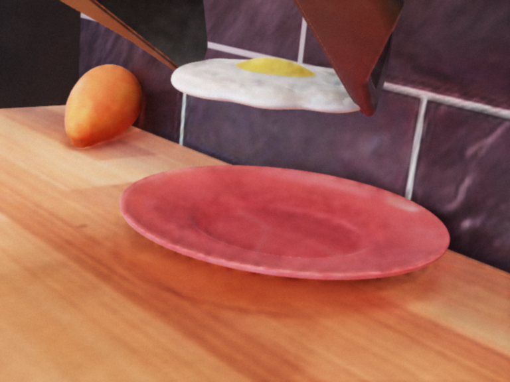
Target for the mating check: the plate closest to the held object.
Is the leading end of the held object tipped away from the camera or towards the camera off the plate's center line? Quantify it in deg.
1.2 degrees away
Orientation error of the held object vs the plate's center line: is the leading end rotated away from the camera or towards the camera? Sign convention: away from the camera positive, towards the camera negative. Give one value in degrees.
1.2
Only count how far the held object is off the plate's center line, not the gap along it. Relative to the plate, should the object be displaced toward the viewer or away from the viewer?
Toward the viewer
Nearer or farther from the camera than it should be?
farther
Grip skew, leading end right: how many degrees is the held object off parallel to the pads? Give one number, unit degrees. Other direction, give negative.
0.5
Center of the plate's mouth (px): [286, 211]
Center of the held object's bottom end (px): [274, 93]
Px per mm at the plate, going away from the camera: 1.0
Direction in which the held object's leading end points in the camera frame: [-0.09, 0.95, 0.31]
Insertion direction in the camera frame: [-0.10, 0.95, 0.29]
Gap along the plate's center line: 34.1 mm
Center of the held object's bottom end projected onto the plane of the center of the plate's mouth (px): [262, 205]
